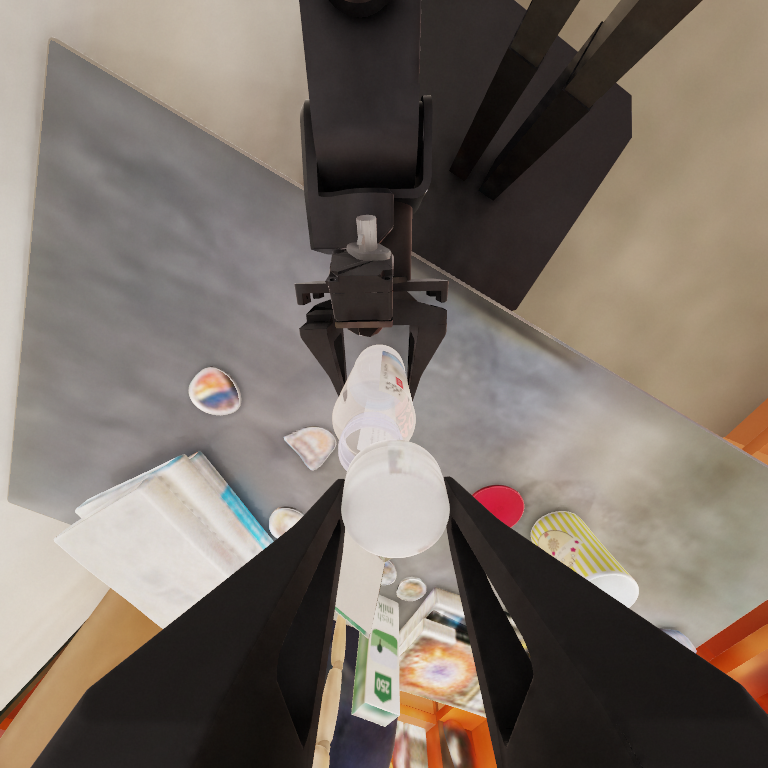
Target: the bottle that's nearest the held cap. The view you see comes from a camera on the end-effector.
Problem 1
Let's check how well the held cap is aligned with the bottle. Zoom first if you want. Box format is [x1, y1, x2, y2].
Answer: [300, 400, 480, 580]
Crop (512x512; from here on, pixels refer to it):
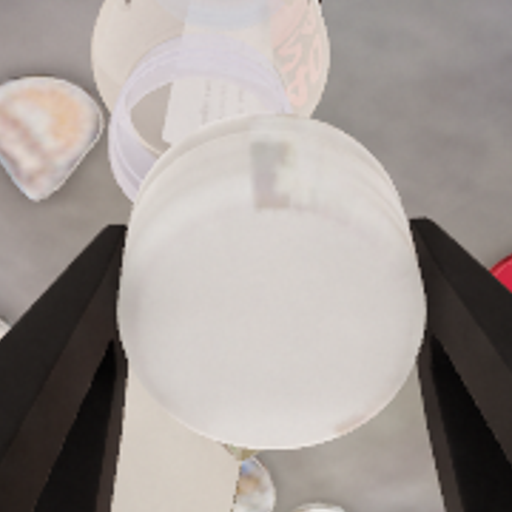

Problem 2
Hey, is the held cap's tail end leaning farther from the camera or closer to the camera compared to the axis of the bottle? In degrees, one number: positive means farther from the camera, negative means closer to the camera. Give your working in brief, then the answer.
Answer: If it were straight, the held cap would be seen about 39° from end-on
It's seen about 34° from end-on
Its tail end leans 39 - 34 = 5° closer to the camera, so its leading end points farther from the camera
Answer: -5

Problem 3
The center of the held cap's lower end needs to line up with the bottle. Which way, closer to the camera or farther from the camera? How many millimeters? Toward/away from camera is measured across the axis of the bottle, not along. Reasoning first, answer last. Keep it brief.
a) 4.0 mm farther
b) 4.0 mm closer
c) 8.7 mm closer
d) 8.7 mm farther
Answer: Leading end at [267, 234], bottle at [200, 155]
Gap along the axis ≈ 26.8 mm
Pushed straight on, it lands at [263, 138]
Its miss has a component of 18.6 px closer to the camera
Scale that way ≈ 4.6 px/mm
Offset = 18.6 / 4.6 = 4.0 mm
Answer: a

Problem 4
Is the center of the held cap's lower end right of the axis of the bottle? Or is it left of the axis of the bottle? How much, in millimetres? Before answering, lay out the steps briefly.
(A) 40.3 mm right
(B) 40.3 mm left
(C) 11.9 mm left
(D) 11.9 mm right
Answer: Leading end at [267, 234], bottle at [200, 155]
Gap along the axis ≈ 26.8 mm
Pushed straight on, it lands at [263, 138]
Its miss has a component of 62.8 px right
Scale that way ≈ 5.29 px/mm
Offset = 62.8 / 5.29 = 11.9 mm
Answer: D
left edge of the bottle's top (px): [108, 151]
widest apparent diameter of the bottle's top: 184 px
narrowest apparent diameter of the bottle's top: 158 px
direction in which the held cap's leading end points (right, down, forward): [0.01, -0.22, 0.98]
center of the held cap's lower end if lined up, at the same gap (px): [189, 253]
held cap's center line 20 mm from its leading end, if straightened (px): [270, 340]
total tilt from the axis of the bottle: 5 degrees
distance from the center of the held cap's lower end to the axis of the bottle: 12.5 mm
